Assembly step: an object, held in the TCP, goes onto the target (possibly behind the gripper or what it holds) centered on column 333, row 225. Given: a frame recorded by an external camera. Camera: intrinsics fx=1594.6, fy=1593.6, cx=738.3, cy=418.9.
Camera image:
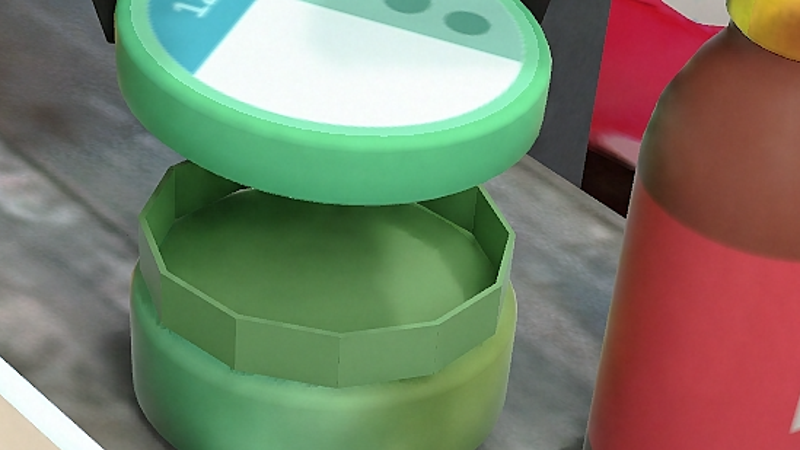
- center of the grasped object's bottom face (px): (337, 88)
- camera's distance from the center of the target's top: 37.1 cm
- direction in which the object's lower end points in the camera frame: [-0.23, 0.72, 0.65]
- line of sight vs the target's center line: 56 deg
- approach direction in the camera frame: [-0.20, 0.76, 0.62]
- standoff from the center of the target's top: 30.0 mm
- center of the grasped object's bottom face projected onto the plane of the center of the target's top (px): (330, 205)
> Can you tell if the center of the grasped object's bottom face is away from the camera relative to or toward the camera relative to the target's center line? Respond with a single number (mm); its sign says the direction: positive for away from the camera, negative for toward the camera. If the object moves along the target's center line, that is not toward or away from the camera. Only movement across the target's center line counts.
8.2
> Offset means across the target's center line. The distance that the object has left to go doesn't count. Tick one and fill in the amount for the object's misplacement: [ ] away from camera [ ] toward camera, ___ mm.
Away from camera, 8.2 mm
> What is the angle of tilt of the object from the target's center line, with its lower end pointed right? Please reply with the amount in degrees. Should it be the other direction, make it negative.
-1
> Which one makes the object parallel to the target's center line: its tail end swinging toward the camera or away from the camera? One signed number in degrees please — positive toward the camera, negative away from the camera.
-3
